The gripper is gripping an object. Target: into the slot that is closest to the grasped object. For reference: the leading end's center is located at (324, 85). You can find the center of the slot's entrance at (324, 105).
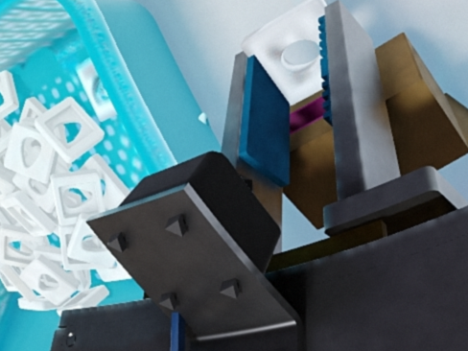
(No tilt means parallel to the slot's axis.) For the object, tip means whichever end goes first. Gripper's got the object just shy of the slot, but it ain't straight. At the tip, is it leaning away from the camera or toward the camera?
Toward
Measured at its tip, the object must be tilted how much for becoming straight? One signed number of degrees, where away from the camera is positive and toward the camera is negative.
+4.0°
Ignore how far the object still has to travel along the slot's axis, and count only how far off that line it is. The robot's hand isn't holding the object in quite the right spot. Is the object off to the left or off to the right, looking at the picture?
It's off to the right.
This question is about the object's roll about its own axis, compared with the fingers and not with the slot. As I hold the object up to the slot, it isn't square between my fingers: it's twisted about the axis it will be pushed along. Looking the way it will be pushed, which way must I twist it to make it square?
Clockwise
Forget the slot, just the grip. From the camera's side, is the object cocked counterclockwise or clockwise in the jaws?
counterclockwise
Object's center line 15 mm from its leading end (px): (301, 52)
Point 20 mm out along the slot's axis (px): (293, 64)
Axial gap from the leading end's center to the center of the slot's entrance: 6.3 mm
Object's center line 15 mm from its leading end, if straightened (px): (301, 53)
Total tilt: 4.2°
